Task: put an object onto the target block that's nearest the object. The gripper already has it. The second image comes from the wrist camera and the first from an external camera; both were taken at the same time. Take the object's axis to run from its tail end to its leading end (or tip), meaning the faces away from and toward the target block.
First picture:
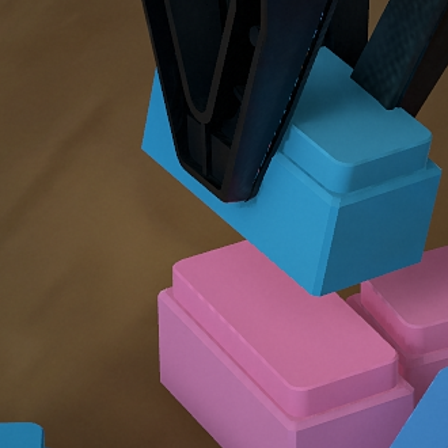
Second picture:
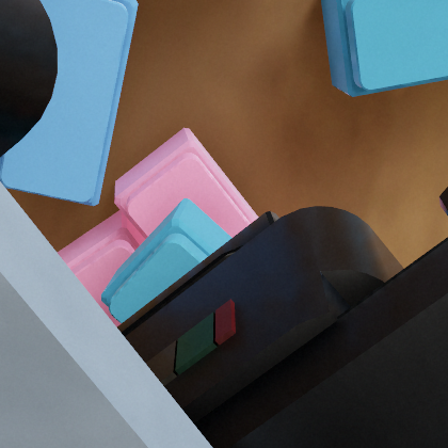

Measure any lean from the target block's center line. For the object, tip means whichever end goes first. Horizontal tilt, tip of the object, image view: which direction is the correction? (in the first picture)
Right

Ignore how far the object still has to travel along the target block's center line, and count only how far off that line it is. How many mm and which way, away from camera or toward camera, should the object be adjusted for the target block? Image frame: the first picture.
6.6 mm toward the camera.

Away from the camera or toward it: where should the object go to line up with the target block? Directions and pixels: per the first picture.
Toward it

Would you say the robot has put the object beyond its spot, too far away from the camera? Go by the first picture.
Yes

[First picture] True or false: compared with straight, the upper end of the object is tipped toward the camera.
True

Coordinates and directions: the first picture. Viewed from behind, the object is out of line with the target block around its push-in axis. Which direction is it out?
Counterclockwise

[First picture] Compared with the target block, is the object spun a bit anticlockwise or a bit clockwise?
anticlockwise

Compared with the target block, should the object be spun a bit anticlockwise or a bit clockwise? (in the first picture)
clockwise
